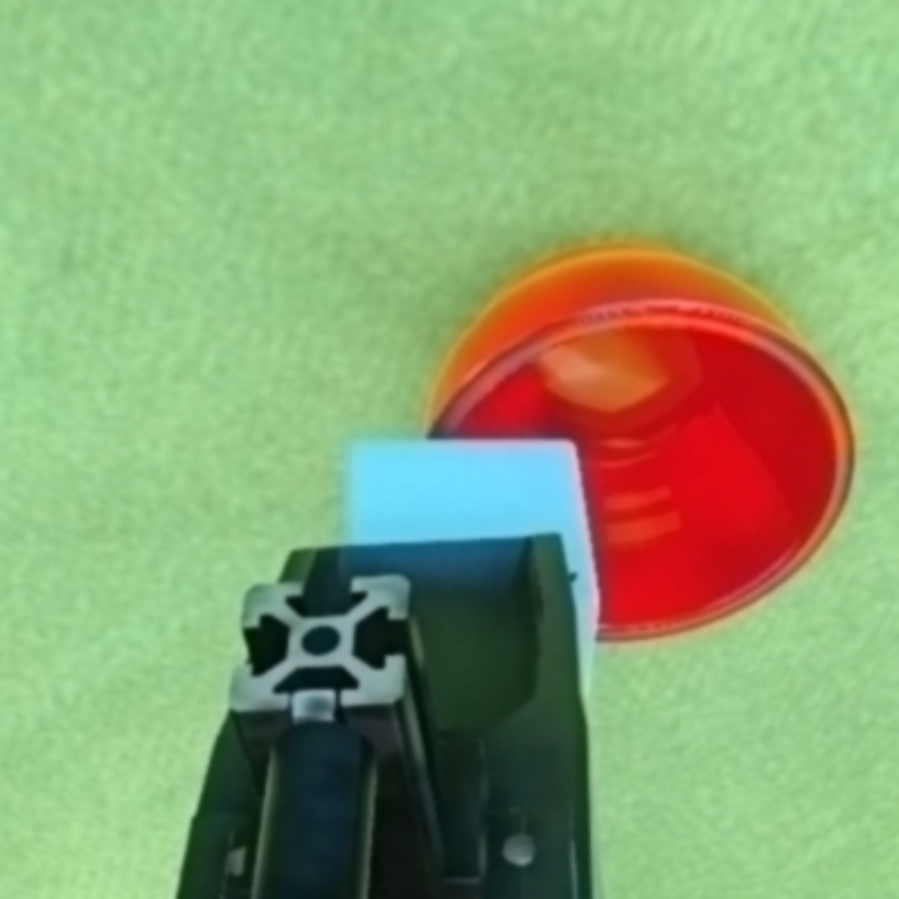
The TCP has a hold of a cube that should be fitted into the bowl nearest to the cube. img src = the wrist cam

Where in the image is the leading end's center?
(456, 523)
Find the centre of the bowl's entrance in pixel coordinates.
(635, 490)
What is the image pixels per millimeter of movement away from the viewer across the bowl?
6.9
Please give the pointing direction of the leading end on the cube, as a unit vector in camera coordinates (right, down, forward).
[-0.05, -0.66, 0.75]
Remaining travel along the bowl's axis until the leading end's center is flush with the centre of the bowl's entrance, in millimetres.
3.1 mm
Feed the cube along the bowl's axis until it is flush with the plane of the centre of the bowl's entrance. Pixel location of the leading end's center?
(454, 503)
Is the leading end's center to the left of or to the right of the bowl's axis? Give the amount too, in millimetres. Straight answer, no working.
Left, 19.3 mm
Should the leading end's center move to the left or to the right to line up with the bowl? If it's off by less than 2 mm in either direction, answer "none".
Right
